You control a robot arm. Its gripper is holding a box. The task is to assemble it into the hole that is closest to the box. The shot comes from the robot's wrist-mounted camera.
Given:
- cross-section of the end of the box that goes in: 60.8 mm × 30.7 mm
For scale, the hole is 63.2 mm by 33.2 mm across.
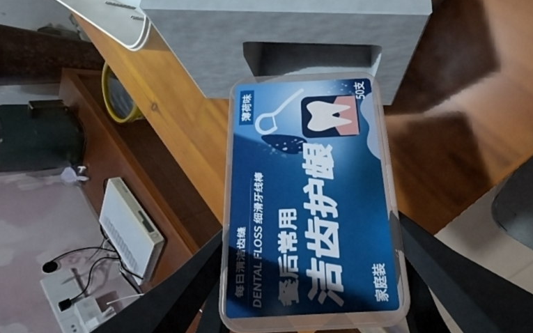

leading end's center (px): (304, 91)
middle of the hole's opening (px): (311, 66)
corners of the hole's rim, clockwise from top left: (238, 41), (384, 45), (372, 87), (254, 83)
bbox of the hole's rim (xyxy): [238, 41, 384, 87]
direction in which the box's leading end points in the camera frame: [-0.06, -0.94, 0.34]
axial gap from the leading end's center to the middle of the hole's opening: 18.2 mm
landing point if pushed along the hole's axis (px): (307, 56)
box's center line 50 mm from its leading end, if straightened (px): (294, 204)
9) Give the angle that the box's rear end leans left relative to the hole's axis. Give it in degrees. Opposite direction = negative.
-7
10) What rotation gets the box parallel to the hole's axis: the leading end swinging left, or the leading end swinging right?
right
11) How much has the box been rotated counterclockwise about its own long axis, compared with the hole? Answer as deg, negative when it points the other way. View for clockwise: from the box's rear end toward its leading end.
-1
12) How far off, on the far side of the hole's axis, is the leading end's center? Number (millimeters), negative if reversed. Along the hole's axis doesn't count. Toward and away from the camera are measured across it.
-7.2
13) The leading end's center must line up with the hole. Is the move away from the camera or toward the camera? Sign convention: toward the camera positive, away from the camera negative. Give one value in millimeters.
-7.2
